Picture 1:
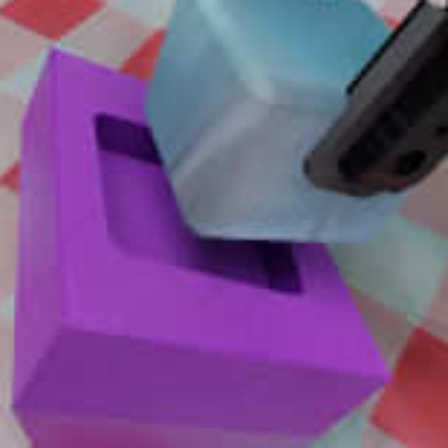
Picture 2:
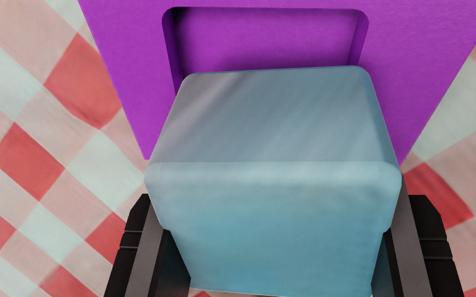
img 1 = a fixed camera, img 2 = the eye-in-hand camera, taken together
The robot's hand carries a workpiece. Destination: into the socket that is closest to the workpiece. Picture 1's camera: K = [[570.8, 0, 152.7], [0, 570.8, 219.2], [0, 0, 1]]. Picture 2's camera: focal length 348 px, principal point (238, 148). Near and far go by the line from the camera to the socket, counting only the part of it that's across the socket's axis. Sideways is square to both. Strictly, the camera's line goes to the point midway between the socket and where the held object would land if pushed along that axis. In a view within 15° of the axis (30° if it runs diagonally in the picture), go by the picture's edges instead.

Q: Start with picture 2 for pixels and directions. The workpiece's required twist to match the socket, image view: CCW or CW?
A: CW

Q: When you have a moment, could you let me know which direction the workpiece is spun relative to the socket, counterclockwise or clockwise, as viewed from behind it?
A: Counterclockwise

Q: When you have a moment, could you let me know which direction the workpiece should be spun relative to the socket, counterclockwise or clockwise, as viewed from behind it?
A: Clockwise

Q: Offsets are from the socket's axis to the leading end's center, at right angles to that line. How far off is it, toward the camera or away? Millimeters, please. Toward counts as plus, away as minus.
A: -12.8 mm

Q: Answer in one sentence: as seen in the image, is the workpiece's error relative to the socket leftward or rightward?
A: Its error is rightward.

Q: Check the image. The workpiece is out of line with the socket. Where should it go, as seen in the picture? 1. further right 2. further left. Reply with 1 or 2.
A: 2

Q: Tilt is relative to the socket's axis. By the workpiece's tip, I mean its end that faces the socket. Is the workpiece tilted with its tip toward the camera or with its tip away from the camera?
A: It's tilted 10° with its tip away from the camera.

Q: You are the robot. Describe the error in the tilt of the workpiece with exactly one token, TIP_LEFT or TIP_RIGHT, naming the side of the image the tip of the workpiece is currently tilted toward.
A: TIP_RIGHT
